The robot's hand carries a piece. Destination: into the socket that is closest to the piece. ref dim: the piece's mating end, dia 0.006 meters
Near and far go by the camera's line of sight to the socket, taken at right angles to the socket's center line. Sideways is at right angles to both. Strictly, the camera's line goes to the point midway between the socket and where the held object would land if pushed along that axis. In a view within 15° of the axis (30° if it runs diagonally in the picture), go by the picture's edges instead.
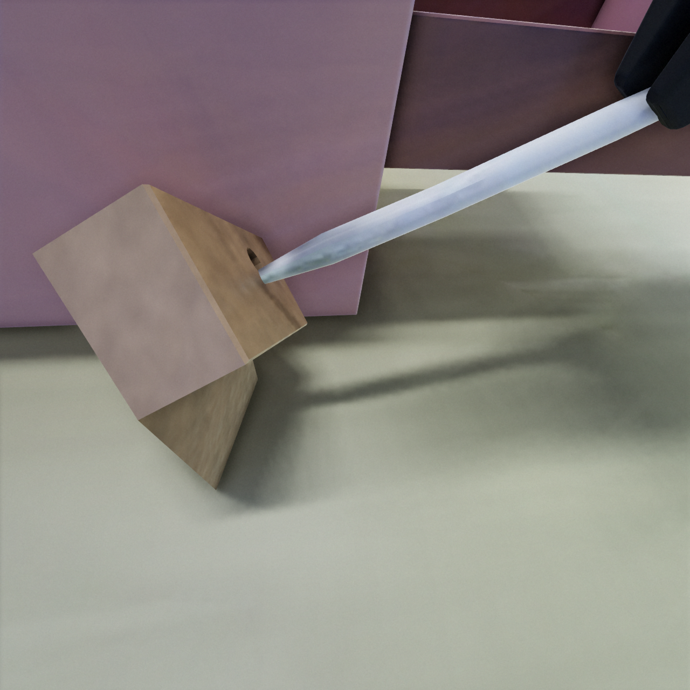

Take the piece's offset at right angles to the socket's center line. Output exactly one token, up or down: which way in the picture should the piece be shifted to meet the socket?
up

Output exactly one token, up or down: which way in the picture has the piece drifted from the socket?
down

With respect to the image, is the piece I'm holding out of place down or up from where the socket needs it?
down

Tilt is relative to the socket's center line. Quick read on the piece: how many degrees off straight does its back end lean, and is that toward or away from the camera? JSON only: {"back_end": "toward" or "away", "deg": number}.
{"back_end": "away", "deg": 5}

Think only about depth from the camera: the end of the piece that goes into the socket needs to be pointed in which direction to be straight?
Away from the camera

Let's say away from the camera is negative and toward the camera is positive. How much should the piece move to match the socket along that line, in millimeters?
-6.9 mm

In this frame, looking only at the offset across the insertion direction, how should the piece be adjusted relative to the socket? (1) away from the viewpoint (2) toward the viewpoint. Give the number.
1

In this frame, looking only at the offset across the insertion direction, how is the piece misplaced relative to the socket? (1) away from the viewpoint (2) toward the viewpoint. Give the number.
2

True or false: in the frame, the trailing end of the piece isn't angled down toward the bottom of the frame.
False

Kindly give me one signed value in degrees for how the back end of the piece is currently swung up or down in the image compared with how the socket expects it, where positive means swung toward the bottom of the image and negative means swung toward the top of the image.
+5°

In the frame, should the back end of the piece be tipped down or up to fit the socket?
up
